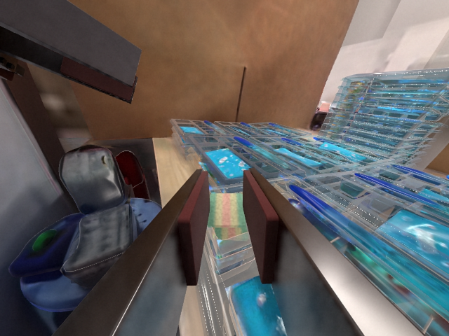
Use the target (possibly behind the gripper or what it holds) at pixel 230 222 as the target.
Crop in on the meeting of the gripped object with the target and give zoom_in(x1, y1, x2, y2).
zoom_in(180, 180, 280, 280)
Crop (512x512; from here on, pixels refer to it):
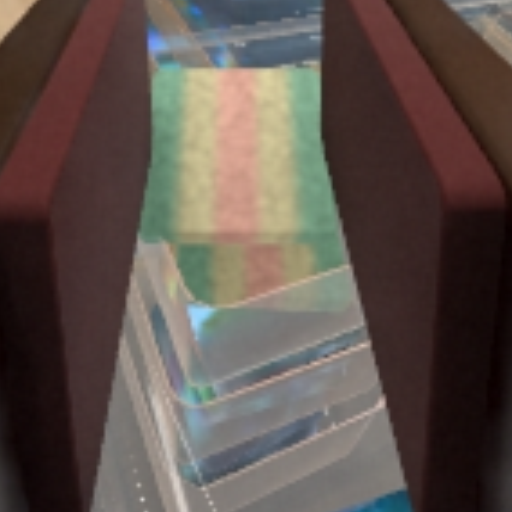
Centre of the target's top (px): [259, 219]
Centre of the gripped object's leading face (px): [236, 154]
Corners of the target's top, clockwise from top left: [181, 152], [326, 161], [355, 301], [175, 293]
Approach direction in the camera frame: [-0.11, 0.88, 0.46]
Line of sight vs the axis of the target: 41 deg
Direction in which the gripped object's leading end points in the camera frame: [0.01, 0.76, 0.65]
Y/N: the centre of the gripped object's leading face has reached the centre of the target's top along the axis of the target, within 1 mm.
No
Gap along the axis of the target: 1.41 cm
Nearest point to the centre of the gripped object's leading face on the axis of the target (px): [275, 138]
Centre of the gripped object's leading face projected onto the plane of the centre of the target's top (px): [223, 237]
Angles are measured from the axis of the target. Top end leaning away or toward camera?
toward
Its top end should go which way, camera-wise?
Away from the camera.
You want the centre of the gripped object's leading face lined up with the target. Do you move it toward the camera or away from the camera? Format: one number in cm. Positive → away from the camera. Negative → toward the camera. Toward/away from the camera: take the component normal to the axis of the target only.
0.38
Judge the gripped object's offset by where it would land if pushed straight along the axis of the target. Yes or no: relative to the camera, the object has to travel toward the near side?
No
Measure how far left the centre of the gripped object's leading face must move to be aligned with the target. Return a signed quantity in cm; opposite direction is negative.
-0.41
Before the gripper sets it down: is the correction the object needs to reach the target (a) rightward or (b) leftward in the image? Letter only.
a
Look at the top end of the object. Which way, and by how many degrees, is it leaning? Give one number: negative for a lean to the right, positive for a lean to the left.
+4°
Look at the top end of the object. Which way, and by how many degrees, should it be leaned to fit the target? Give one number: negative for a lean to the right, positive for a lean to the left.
-4°
